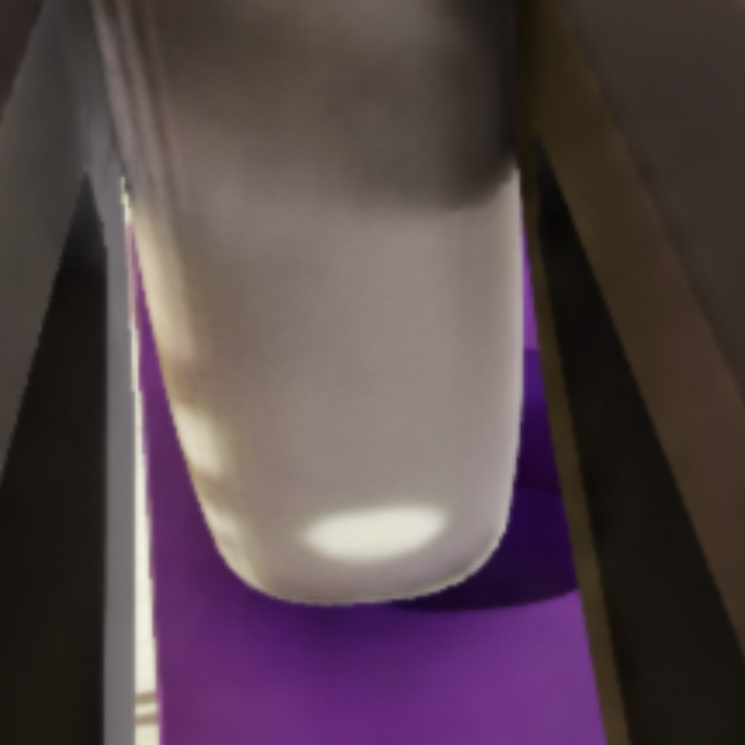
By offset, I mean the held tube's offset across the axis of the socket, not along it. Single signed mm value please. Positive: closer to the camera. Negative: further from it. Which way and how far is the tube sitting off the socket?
1.5

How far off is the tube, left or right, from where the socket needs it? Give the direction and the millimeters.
6.9 mm left
